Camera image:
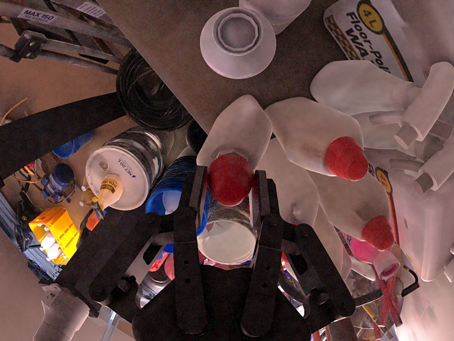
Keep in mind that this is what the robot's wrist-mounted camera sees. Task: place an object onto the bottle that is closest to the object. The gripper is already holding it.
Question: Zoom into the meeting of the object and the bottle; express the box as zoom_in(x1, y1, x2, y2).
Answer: zoom_in(190, 130, 290, 230)
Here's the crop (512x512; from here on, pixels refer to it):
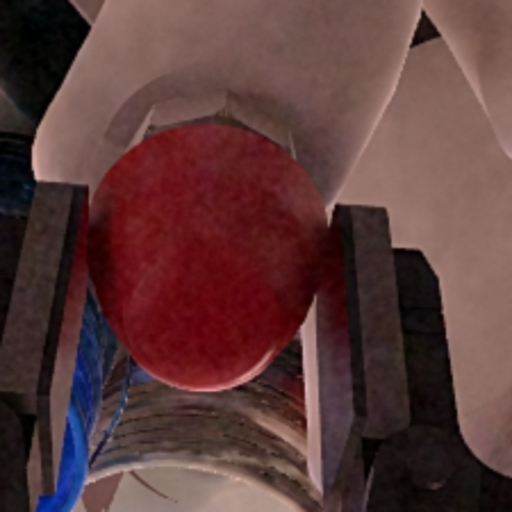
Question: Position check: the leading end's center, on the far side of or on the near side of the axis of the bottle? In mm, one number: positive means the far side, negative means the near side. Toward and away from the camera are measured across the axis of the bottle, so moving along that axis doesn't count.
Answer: 4
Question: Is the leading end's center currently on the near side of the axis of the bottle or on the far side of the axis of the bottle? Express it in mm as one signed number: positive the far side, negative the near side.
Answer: 4
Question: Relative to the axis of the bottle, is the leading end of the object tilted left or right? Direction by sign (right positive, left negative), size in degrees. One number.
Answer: -1
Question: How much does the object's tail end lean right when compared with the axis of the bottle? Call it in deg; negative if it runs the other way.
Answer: 1
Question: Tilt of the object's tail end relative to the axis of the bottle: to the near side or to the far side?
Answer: Near side
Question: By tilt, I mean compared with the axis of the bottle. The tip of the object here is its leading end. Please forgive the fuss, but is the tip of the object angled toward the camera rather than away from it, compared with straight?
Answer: No
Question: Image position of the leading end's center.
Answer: (207, 241)
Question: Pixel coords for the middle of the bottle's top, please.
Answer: (208, 204)
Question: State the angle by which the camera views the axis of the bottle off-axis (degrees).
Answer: 24 degrees
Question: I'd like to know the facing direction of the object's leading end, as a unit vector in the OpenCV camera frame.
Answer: [0.03, -0.31, 0.95]
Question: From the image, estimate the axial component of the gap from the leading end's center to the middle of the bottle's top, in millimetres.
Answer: 5 mm
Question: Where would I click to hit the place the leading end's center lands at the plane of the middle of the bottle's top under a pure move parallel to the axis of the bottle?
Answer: (208, 227)
